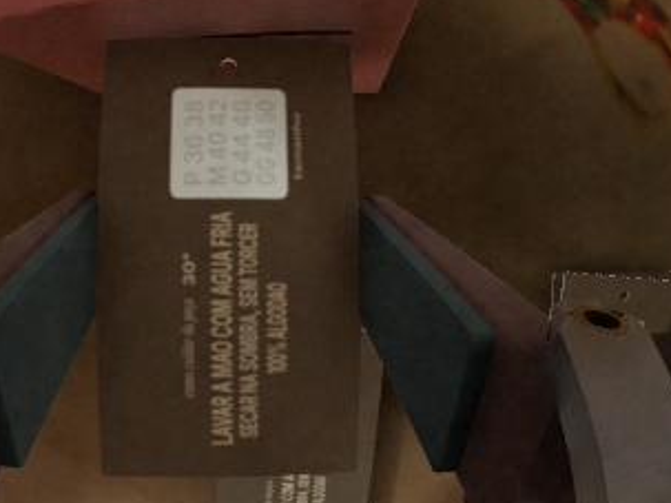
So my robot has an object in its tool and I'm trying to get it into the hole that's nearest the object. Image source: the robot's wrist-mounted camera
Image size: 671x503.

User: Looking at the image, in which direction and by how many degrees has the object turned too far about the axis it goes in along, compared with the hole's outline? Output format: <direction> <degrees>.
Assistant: clockwise 13.0

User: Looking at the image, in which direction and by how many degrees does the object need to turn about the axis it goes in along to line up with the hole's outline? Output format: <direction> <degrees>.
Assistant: counterclockwise 13.0

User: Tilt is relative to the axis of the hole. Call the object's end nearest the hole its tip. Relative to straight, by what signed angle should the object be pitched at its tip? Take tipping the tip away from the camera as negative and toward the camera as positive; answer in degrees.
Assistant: +10.2°

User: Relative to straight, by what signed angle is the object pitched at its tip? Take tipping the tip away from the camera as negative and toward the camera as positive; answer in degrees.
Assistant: -10.2°

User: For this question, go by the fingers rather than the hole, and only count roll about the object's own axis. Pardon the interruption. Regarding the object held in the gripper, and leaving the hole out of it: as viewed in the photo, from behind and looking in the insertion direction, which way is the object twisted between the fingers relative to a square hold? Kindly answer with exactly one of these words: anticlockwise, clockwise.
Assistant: clockwise

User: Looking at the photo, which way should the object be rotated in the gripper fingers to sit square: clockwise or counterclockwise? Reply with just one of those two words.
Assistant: counterclockwise

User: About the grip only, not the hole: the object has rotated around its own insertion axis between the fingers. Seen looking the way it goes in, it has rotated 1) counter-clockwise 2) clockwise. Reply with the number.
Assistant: 2

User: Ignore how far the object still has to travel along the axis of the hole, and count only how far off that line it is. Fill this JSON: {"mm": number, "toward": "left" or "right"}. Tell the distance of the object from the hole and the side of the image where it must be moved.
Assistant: {"mm": 0.7, "toward": "left"}
